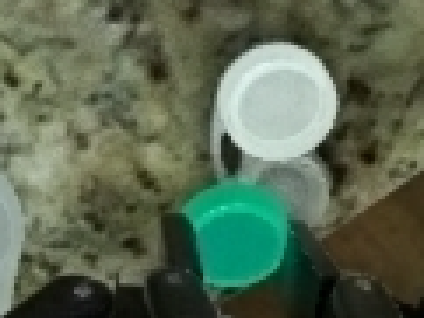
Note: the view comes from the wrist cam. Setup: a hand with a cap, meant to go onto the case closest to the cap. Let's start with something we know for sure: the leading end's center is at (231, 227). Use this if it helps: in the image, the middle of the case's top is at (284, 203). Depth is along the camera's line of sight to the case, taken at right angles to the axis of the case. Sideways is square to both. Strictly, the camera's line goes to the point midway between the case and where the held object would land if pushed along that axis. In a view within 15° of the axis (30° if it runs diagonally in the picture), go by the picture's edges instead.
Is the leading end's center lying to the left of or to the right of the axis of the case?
left
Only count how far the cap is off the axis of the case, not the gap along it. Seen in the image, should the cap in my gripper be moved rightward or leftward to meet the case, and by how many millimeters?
Rightward, 17 mm
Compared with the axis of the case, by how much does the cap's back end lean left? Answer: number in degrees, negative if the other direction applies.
1
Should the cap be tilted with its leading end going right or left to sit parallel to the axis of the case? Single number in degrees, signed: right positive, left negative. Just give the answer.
-1
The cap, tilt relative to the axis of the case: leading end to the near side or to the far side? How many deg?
0°
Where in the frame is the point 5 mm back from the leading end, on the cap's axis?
(233, 239)
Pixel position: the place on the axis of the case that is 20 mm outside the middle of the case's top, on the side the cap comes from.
(300, 248)
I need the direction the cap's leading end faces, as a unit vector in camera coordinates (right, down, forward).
[0.04, -0.66, 0.75]
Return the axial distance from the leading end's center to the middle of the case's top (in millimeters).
9
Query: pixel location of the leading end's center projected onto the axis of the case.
(291, 222)
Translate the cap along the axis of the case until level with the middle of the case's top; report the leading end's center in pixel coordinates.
(226, 207)
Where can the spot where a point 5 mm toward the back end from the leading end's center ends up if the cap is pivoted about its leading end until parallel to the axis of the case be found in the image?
(234, 239)
